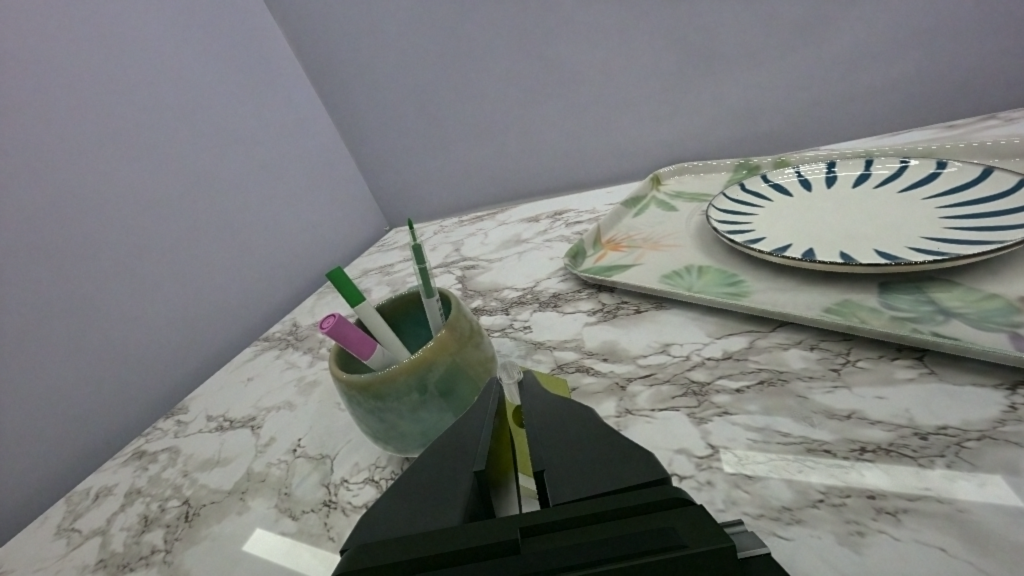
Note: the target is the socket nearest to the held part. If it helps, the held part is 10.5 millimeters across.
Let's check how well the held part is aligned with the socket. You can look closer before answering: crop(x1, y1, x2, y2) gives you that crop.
crop(450, 350, 580, 480)
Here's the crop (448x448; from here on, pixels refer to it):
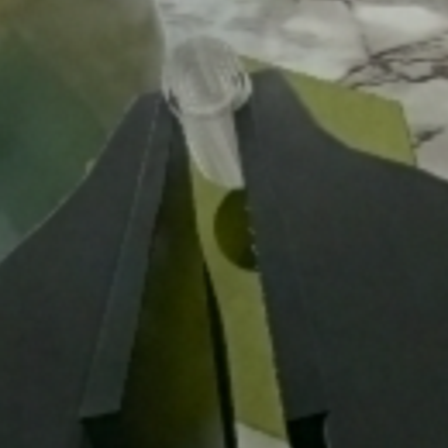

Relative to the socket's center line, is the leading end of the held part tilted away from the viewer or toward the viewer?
Away

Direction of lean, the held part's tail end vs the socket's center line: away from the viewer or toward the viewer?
Toward

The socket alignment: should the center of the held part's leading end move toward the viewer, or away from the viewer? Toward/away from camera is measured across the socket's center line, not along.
Toward
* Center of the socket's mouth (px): (258, 224)
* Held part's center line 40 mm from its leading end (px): (203, 79)
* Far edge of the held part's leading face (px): (221, 110)
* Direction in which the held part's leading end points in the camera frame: [0.09, 0.47, 0.88]
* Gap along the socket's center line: 24.8 mm
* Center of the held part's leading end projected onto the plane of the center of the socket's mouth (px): (253, 214)
